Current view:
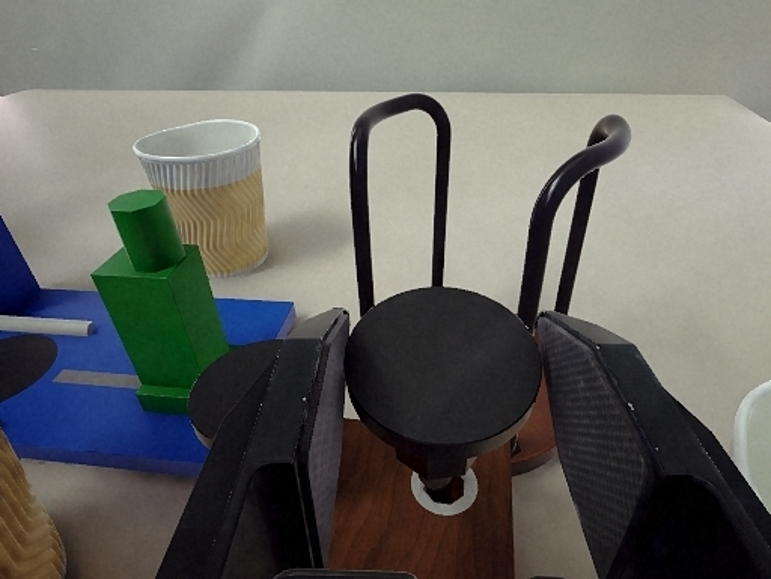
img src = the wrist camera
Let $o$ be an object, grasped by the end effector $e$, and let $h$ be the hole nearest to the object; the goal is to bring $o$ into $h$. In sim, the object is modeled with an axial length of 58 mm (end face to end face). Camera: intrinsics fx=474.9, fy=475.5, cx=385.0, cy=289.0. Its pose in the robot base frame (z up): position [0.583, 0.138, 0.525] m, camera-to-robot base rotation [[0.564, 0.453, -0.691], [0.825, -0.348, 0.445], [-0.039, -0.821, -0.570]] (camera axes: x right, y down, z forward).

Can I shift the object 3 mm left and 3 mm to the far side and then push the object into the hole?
No. That move goes the wrong way. Tilt the object's top 10 degrees to the far side, pivoting on its bottom. Move the object 3 mm right and 3 mm to the far side. Then slide it straight in.
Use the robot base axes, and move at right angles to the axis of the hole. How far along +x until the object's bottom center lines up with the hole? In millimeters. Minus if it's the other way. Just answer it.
0
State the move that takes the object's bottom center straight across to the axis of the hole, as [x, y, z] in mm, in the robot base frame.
[-0.2, 4.0, 0.0]
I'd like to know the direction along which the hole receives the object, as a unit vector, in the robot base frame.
[0.00, 0.00, -1.00]
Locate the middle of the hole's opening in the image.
[444, 483]
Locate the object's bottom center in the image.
[434, 477]
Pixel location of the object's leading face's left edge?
[420, 475]
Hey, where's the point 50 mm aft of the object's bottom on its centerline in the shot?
[439, 376]
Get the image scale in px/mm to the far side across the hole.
3.0
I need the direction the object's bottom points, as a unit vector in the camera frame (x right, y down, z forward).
[0.05, 0.71, 0.70]
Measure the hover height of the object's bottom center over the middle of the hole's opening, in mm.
7 mm
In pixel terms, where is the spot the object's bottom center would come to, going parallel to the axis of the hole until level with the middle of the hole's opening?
[434, 491]
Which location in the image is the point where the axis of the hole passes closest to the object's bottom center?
[445, 469]
